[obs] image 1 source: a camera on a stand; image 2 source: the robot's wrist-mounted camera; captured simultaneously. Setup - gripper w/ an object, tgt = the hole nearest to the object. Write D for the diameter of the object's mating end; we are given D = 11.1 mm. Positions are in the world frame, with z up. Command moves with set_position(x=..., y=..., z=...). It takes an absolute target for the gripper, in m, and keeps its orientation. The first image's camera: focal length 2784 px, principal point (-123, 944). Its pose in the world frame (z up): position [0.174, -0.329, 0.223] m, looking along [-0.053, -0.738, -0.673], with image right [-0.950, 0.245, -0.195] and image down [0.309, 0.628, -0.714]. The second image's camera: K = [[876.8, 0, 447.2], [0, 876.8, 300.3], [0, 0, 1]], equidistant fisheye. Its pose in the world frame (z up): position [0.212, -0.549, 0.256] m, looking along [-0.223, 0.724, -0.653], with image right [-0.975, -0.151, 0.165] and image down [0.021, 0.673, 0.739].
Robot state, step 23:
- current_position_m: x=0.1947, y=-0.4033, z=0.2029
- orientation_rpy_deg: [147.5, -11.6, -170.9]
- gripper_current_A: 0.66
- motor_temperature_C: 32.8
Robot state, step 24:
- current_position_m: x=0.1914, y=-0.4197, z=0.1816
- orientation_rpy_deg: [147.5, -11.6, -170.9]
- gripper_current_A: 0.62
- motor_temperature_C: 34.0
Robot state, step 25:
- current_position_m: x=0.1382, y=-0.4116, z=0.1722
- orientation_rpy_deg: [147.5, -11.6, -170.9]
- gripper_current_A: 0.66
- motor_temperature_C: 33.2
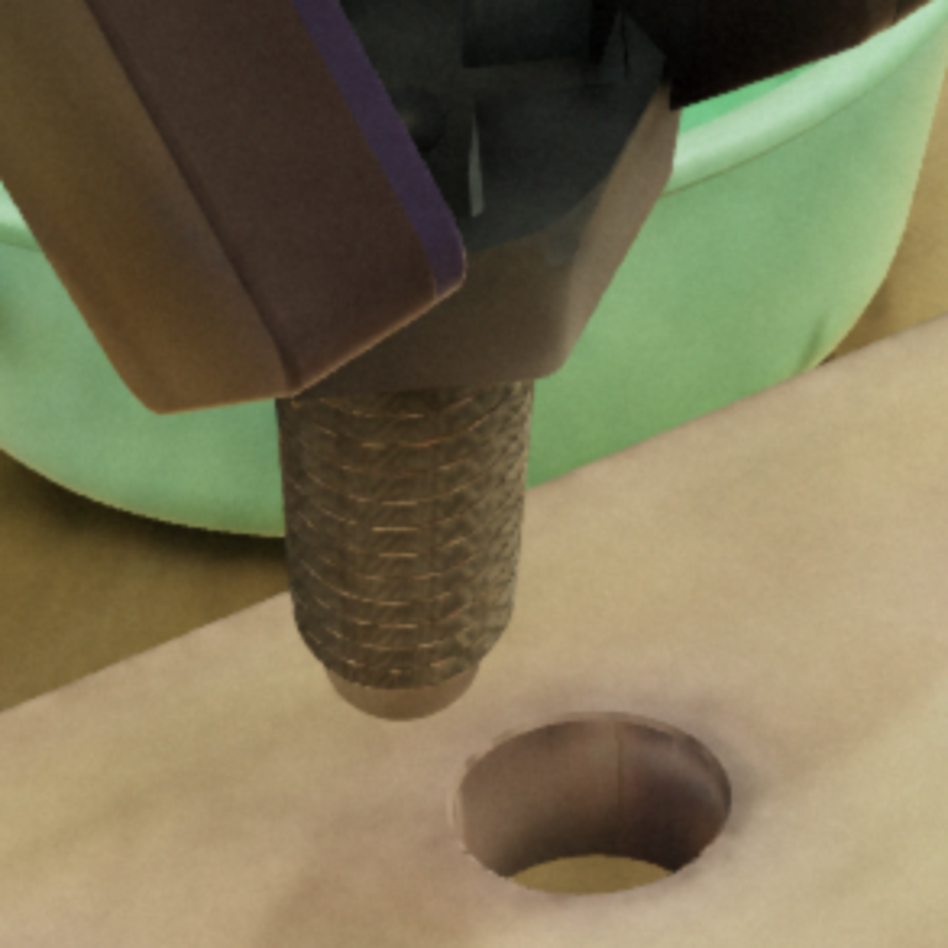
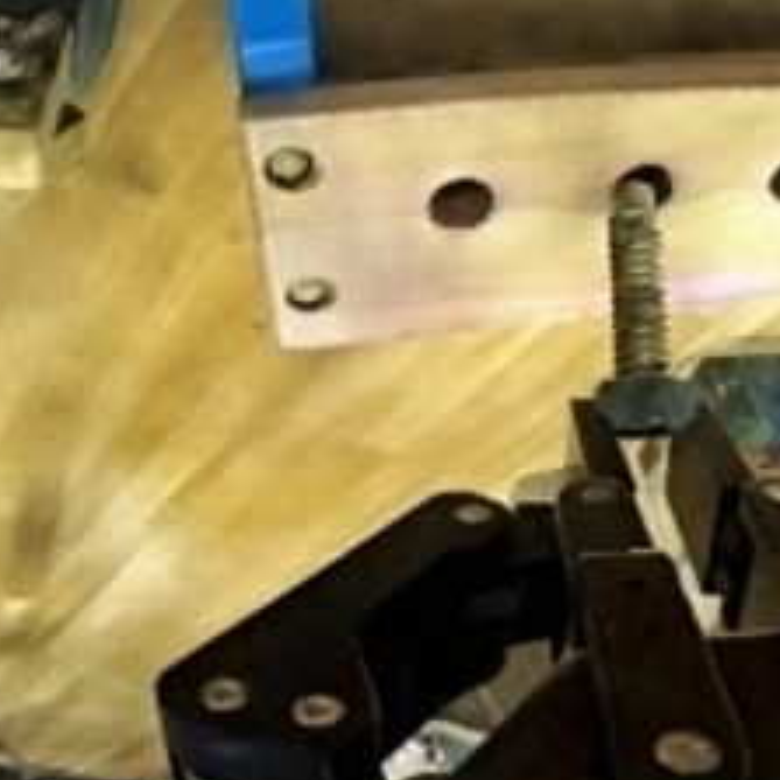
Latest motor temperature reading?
33.2 C
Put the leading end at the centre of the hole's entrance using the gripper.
set_position(x=0.1310, y=-0.4046, z=0.1644)
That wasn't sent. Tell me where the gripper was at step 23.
x=0.1947, y=-0.4033, z=0.2029
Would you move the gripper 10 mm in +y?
set_position(x=0.1382, y=-0.4016, z=0.1722)
